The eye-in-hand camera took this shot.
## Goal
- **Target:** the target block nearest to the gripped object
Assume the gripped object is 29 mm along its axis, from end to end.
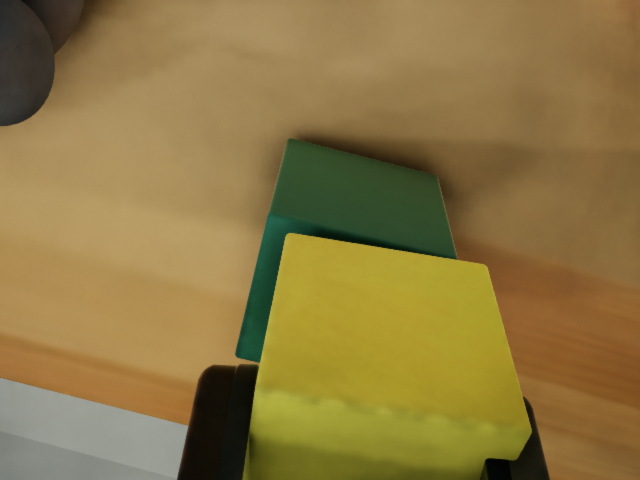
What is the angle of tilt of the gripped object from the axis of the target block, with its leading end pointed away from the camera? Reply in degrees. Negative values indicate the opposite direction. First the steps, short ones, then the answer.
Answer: If it were straight, the gripped object would be seen about 40° from end-on
It's seen about 42° from end-on
Its back end leans 42 - 40 = 2° away from the camera, so its leading end points towards the camera
Answer: -2

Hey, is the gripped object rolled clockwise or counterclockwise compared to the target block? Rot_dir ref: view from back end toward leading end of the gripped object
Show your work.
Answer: Across its leading end, its midline runs from (275, 306) to (459, 336)
Matched to the target block, that would run from (276, 300) to (457, 342)
So it's rolled about 5° counterclockwise
Answer: Counterclockwise

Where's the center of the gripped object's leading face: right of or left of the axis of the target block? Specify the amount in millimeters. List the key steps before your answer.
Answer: Leading end at (368, 321), target block at (339, 313)
Gap along the axis ≈ 2.3 mm
Pushed straight on, it lands at (367, 312)
Its miss has a component of 28.5 px right
Scale that way ≈ 6.33 px/mm
Offset = 28.5 / 6.33 = 4.5 mm
Answer: 4.5 mm right

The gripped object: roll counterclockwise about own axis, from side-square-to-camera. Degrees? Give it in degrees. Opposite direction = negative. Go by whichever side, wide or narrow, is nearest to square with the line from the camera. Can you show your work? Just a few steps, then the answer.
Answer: Across its leading end, its midline runs from (275, 306) to (459, 336)
Square to the camera, that would run from (275, 320) to (463, 322)
So it's rolled about 11° clockwise
Answer: -11

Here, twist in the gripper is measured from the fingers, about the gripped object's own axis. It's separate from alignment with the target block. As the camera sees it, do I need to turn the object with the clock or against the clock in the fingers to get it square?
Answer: against

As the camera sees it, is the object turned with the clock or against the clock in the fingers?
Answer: with

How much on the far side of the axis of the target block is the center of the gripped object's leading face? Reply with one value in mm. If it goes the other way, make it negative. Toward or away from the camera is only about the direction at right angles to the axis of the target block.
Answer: -0.4

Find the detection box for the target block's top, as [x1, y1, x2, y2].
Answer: [232, 213, 461, 396]

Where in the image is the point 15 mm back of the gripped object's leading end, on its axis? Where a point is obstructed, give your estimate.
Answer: (368, 396)
